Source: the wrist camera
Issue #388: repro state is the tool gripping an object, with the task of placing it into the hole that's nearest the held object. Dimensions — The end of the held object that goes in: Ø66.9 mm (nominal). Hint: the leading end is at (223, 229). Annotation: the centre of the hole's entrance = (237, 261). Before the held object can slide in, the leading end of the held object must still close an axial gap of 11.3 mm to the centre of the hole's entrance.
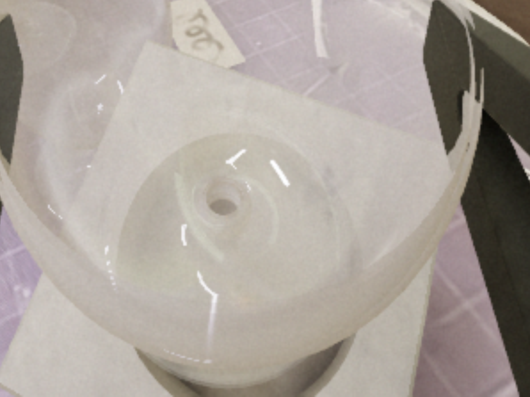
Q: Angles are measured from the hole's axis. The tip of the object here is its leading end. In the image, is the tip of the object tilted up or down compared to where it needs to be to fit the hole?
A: down

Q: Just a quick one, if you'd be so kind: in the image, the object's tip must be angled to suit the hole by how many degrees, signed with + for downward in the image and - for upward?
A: -9°

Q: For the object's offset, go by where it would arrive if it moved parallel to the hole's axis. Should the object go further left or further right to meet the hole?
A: right

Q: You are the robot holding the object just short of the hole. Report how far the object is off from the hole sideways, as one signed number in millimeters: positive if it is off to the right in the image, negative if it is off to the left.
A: -2.8 mm

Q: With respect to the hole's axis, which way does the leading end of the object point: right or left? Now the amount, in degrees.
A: left, 5°

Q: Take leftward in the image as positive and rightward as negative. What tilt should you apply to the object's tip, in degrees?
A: -5°

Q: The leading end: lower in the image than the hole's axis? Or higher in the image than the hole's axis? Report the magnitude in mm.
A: higher, 6.7 mm

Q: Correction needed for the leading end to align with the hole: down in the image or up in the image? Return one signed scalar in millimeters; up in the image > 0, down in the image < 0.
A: -6.7

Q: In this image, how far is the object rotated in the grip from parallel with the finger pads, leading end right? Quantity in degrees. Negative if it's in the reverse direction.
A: -1
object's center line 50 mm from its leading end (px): (223, 161)
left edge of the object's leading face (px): (98, 228)
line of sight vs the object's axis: 15°
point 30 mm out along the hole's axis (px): (230, 253)
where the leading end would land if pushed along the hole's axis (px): (226, 234)
